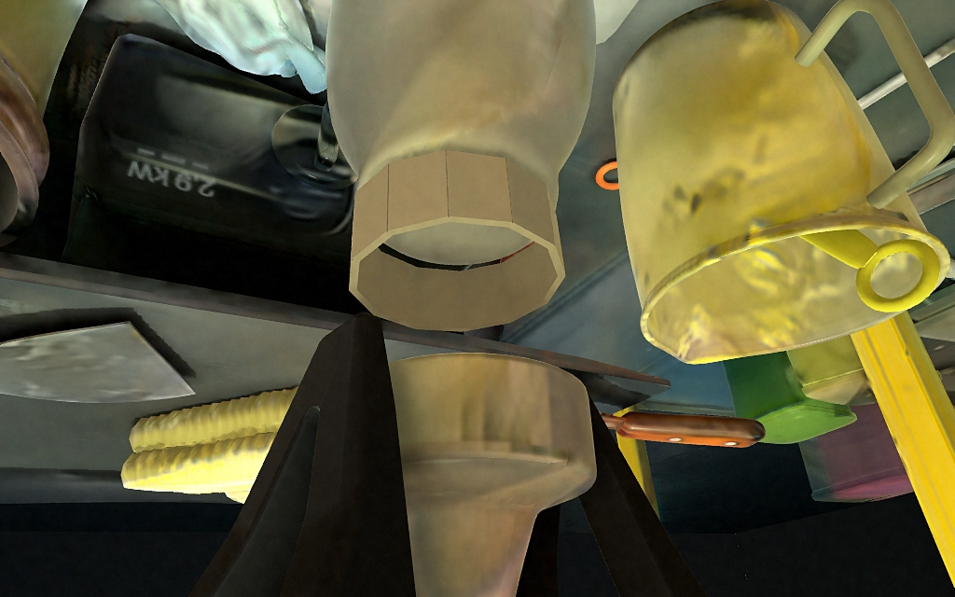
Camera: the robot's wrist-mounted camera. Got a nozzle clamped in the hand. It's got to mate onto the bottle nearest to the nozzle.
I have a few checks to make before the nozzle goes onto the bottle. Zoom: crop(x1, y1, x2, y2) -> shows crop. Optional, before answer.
crop(170, 0, 720, 550)
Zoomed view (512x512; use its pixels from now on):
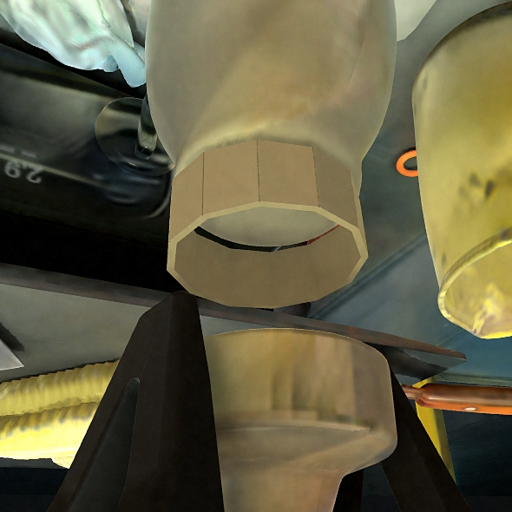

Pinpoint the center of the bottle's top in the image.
[267, 263]

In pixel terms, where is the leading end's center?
[273, 369]

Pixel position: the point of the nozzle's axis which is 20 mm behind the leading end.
[279, 477]

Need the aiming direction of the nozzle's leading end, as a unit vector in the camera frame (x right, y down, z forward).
[-0.06, -0.86, 0.51]

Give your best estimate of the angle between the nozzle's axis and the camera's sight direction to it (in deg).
68.5°

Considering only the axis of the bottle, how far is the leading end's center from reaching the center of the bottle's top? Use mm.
18.1 mm

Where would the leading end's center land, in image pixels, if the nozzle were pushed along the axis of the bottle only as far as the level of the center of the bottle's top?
[269, 288]

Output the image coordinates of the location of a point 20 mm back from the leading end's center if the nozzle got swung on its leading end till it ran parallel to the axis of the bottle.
[279, 477]

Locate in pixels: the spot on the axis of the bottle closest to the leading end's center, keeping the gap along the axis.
[271, 350]

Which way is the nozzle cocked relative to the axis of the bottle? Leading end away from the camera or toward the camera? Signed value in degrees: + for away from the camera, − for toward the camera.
1.1

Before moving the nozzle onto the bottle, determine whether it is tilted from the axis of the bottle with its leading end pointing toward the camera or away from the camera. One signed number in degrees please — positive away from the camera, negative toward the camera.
1.1

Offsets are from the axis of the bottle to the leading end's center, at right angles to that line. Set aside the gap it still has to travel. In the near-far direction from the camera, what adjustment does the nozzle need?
Move it nearer the camera.

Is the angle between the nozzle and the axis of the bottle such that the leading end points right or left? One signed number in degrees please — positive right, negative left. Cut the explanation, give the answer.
-0.2
